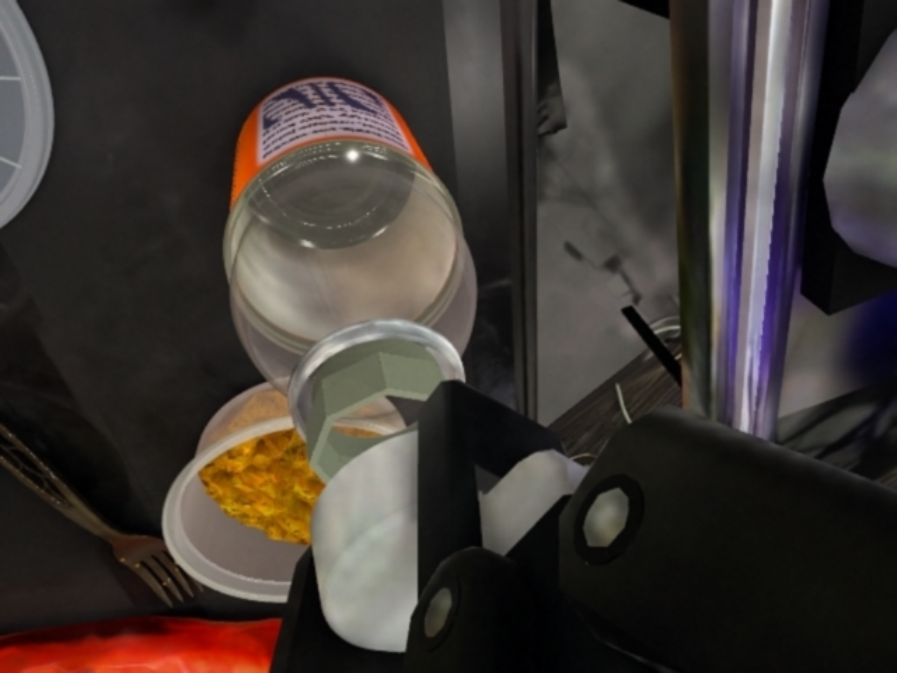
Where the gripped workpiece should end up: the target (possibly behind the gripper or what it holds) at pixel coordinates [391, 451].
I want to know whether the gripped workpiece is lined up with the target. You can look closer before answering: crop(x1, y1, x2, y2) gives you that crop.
crop(210, 323, 560, 673)
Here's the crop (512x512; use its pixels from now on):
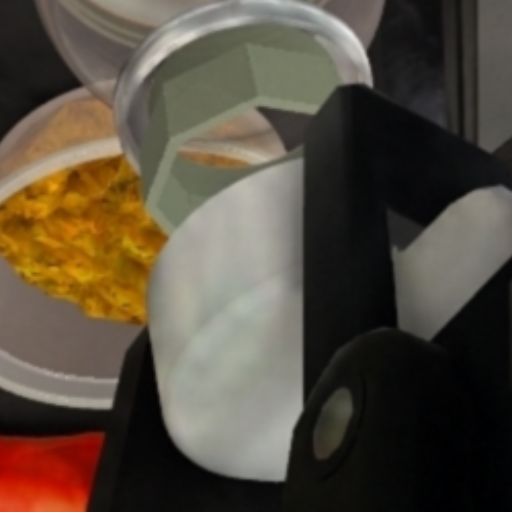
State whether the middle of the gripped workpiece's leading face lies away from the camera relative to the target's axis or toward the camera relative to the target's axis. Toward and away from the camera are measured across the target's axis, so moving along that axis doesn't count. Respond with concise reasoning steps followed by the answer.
Leading end at [308, 271], target at [265, 187]
Gap along the axis ≈ 15.5 mm
Pushed straight on, it lands at [283, 170]
Its miss has a component of 12.5 px toward the camera
Scale that way ≈ 5.79 px/mm
Offset = 12.5 / 5.79 = 2.2 mm
Answer: Toward
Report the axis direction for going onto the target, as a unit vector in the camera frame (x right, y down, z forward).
[-0.23, -0.58, 0.79]
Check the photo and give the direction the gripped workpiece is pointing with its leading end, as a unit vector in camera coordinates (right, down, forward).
[-0.30, -0.56, 0.77]
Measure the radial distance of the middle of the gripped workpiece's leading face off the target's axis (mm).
3.4 mm
